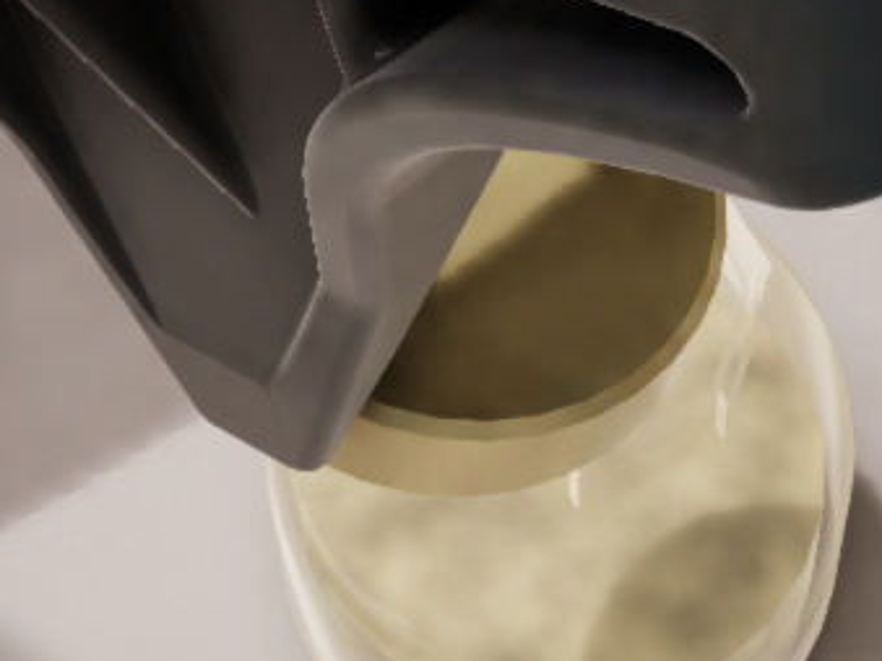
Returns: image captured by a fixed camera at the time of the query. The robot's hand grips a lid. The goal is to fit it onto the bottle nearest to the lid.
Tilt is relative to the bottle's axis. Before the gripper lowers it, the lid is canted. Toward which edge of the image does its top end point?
Right
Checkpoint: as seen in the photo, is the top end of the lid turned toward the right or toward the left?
right
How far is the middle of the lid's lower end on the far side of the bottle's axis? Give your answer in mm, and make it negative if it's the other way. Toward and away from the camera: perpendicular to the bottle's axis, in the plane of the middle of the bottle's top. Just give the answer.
-4.4
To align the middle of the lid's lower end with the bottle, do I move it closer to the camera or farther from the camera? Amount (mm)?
4.4 mm farther
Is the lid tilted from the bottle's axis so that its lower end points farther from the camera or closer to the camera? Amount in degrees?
2.0 degrees farther
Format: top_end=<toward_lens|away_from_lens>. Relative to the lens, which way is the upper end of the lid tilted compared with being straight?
top_end=toward_lens
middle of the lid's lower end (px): (442, 255)
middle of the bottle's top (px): (560, 282)
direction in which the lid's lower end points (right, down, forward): [-0.20, 0.45, 0.87]
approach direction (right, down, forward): [-0.02, 0.49, 0.87]
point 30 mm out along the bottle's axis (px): (561, 58)
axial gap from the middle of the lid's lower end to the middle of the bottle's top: 12.0 mm
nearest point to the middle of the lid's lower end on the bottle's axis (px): (560, 198)
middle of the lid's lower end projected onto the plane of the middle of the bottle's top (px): (447, 337)
